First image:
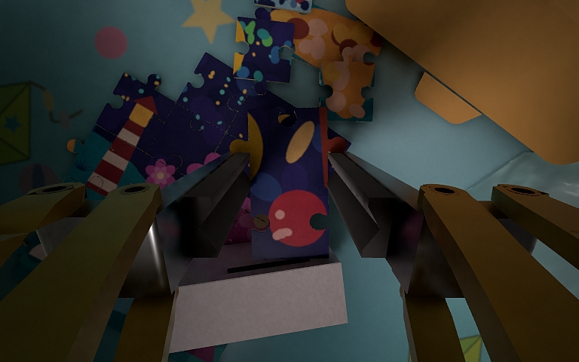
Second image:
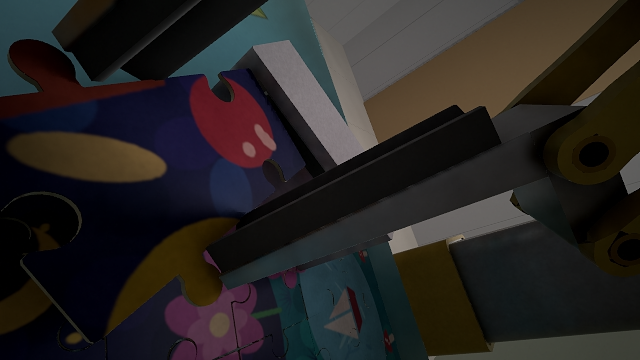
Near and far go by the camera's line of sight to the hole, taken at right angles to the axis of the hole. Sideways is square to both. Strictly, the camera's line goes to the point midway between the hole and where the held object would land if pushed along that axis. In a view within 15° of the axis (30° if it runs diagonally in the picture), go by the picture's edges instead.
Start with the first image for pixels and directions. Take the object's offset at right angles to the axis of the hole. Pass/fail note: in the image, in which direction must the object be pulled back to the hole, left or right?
Left
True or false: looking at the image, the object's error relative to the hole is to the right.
True
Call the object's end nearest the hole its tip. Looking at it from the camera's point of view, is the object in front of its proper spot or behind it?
front
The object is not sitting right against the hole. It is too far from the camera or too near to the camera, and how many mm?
Too near to the camera, by 1.8 mm.
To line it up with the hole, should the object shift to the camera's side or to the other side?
the other side
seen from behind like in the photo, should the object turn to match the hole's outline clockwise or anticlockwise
anticlockwise
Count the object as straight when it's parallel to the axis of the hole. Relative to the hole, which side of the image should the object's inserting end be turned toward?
Right
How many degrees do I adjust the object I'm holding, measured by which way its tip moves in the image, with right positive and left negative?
6°
